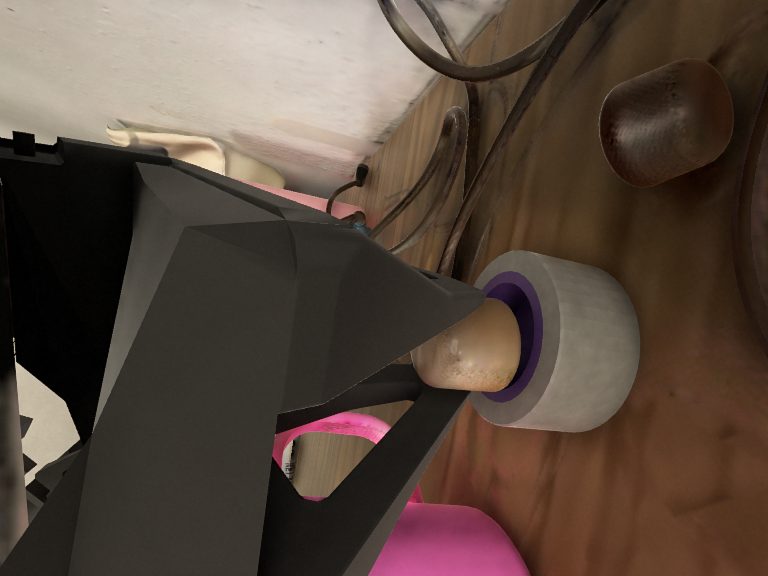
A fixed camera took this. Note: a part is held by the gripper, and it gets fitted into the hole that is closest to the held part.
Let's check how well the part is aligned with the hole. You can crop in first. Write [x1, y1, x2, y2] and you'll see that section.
[390, 240, 620, 470]
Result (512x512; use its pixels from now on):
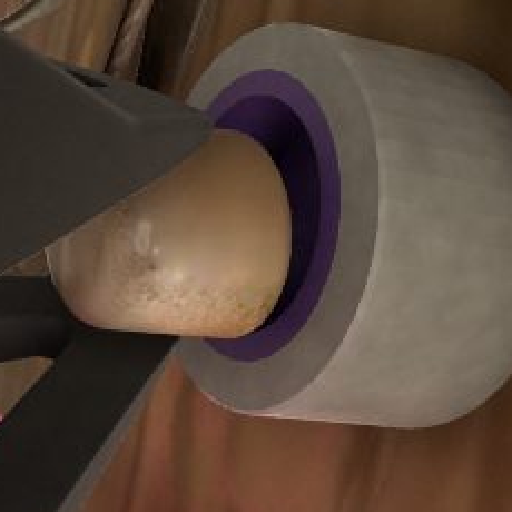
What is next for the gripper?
Swing the part's back end 4° toward the top of the picture, pivoting on its leading end. Move the part 2.9 mm toward the top of the picture and 2.2 mm away from the viewer. Then push it straight in.
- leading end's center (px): (234, 232)
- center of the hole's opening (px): (244, 211)
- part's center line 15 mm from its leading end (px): (129, 225)
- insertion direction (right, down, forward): [0.95, 0.17, 0.28]
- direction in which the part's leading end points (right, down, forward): [0.95, 0.10, 0.30]
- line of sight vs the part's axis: 57°
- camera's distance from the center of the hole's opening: 12.4 cm
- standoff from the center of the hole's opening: 2.4 mm
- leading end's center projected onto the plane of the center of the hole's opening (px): (250, 234)
